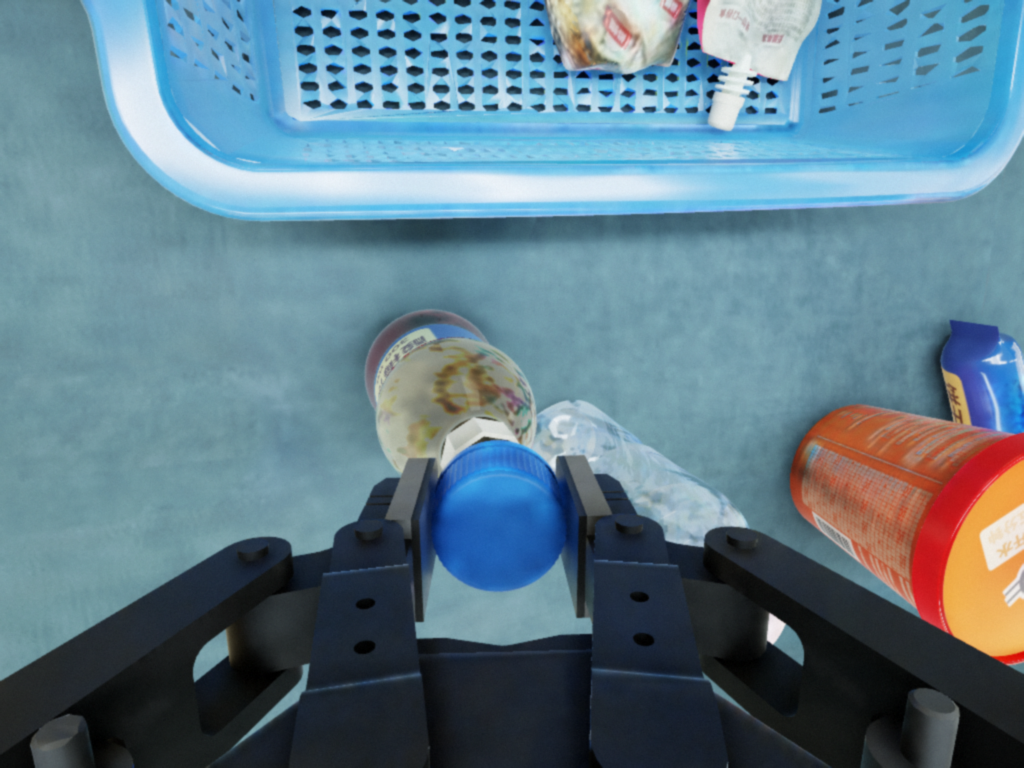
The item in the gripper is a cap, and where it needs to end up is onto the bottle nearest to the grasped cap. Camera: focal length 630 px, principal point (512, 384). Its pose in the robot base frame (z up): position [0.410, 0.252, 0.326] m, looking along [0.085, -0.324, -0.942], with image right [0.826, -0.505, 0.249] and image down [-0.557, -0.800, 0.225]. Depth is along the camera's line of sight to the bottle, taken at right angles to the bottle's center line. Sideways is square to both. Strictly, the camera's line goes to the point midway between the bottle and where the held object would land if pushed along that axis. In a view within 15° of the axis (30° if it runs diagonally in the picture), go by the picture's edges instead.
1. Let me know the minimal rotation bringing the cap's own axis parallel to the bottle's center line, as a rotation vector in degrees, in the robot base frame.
[6, 10, 0]
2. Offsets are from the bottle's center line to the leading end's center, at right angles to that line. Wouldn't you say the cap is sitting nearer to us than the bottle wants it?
Yes
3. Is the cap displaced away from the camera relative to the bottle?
No
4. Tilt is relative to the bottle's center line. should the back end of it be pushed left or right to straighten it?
right
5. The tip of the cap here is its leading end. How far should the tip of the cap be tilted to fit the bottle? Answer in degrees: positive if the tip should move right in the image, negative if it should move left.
-10°
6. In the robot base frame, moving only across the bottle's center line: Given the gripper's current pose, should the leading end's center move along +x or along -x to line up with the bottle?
+x
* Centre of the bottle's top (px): (489, 471)
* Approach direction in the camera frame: [-0.25, -0.23, 0.94]
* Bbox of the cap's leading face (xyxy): [434, 439, 559, 556]
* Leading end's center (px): (497, 499)
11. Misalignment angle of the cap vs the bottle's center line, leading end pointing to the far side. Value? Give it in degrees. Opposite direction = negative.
6
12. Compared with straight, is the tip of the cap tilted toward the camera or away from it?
The tip is tilted 6° away from the camera.
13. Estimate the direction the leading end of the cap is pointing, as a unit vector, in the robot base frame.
[0.17, -0.11, -0.98]
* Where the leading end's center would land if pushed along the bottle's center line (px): (473, 457)
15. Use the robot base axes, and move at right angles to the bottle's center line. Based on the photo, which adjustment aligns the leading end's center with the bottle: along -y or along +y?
-y
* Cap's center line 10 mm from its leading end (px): (498, 517)
